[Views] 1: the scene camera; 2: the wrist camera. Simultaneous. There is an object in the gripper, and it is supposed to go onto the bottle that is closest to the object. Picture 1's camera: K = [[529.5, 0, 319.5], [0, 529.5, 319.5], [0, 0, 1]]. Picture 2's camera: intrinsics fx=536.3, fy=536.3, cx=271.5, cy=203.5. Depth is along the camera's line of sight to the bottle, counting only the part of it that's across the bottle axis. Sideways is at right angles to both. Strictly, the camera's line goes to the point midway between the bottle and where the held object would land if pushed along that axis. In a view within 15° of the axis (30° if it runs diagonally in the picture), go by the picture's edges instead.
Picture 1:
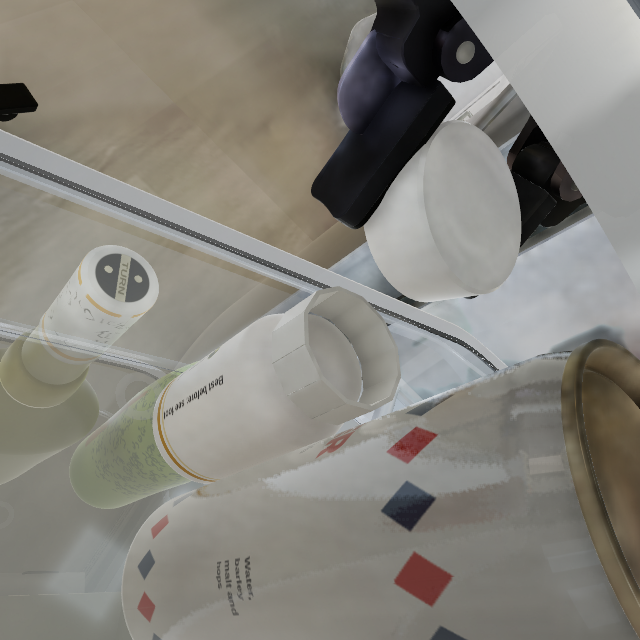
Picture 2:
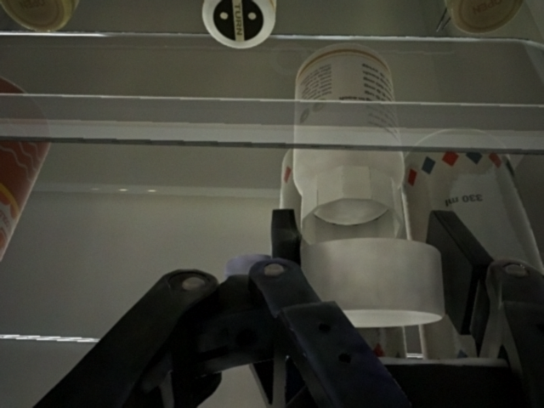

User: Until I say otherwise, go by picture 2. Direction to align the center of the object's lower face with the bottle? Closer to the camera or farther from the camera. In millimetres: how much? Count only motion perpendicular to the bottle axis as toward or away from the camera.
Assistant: 26 mm farther
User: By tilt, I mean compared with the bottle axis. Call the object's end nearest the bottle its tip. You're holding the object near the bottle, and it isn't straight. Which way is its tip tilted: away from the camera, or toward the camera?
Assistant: toward
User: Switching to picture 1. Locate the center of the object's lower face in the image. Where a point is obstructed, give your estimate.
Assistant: [418, 222]
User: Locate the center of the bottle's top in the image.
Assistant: [355, 345]
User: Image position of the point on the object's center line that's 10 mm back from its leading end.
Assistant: [448, 214]
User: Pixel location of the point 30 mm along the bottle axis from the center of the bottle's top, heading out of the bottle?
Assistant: [437, 302]
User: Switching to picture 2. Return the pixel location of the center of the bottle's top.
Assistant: [351, 230]
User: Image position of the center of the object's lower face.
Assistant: [363, 256]
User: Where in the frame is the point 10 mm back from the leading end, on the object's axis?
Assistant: [365, 290]
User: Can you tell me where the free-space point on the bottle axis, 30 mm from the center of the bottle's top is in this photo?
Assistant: [354, 303]
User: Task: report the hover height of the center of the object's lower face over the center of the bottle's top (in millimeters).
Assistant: 28
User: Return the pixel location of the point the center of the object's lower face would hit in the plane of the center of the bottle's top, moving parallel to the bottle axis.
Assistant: [359, 184]
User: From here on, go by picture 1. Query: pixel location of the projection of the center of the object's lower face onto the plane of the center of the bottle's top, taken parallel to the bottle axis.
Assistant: [349, 269]
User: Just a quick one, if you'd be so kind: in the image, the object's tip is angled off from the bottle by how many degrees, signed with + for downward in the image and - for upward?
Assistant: -16°
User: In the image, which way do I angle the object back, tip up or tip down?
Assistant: Tip down
